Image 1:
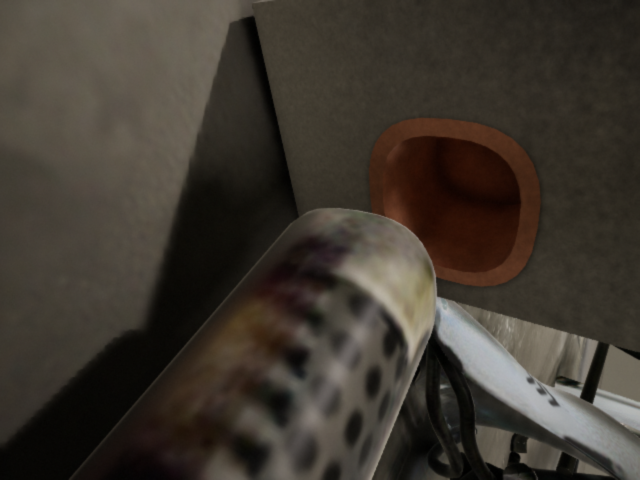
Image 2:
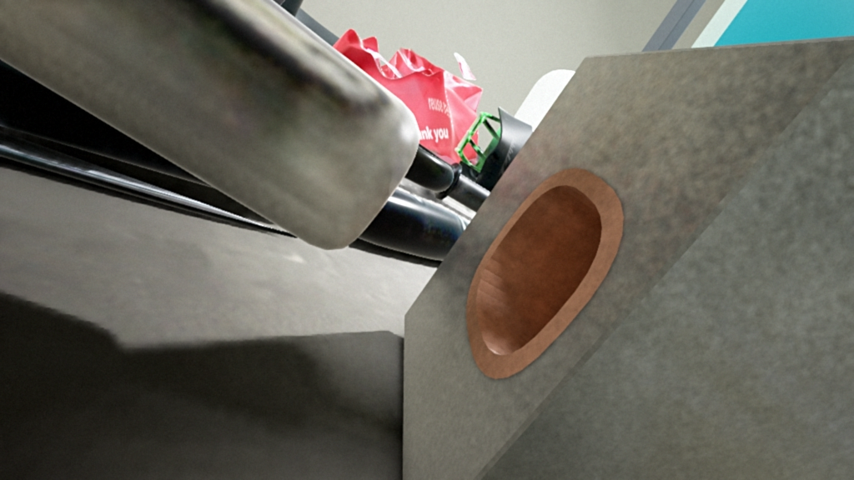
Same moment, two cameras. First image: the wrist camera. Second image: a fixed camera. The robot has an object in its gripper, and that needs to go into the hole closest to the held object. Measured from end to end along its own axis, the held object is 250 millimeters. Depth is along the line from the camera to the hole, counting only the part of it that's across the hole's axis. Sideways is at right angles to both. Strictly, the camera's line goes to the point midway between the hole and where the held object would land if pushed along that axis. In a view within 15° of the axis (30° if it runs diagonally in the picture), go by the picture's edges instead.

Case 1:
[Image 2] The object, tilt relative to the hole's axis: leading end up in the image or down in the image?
down
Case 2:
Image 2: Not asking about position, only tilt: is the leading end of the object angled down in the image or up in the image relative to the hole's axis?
down
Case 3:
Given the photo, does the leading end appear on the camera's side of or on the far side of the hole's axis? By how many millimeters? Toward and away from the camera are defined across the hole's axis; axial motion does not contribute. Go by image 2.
5.0 mm to the far side
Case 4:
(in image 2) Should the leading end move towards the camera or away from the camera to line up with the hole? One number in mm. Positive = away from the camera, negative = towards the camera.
-5.0
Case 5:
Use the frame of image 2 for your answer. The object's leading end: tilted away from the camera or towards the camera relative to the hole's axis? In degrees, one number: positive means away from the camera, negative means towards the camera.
5
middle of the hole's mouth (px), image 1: (445, 208)
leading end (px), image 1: (369, 266)
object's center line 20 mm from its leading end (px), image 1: (323, 338)
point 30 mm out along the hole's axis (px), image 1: (391, 277)
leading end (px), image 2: (382, 188)
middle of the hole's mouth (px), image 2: (528, 263)
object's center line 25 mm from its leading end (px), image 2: (270, 110)
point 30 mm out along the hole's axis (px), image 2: (404, 189)
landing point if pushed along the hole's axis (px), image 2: (514, 266)
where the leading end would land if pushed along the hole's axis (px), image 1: (433, 191)
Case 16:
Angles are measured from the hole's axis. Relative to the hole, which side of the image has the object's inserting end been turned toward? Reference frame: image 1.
Left
